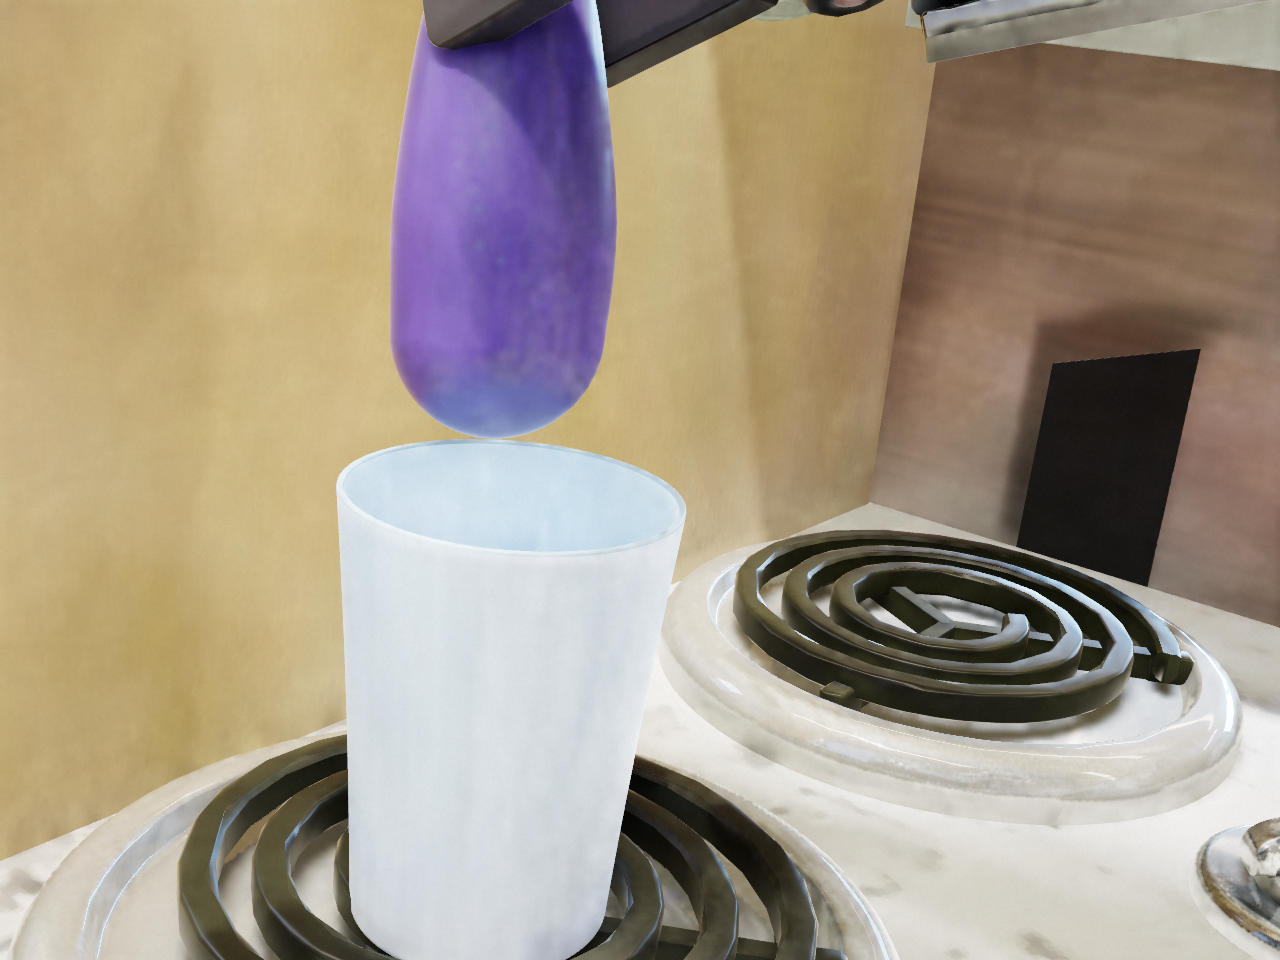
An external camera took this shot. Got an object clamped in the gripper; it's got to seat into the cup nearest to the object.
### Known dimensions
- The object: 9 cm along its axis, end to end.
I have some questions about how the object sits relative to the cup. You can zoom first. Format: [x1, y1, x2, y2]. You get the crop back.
[210, 0, 920, 710]
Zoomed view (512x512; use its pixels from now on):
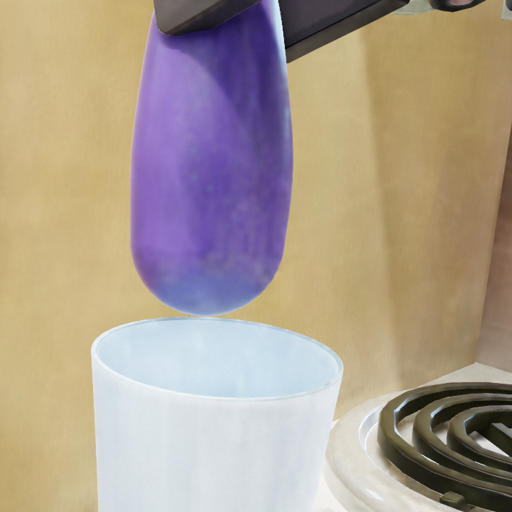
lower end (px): (203, 316)
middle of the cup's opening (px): (219, 354)
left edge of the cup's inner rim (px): (97, 344)
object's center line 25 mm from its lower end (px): (207, 188)
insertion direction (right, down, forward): [-0.11, 0.95, 0.30]
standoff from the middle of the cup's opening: 5.0 mm
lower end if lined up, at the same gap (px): (221, 329)
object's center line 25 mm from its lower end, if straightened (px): (213, 191)
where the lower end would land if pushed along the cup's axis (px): (201, 340)

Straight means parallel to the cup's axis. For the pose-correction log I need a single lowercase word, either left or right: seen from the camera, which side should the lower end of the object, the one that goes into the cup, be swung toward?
left

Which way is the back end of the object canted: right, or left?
It's canted left.

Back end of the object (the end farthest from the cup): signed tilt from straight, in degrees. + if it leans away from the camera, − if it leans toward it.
11°

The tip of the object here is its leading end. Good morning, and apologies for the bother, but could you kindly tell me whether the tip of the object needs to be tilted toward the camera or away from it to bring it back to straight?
Away

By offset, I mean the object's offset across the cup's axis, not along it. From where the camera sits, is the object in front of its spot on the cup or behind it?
behind

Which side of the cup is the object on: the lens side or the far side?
the far side
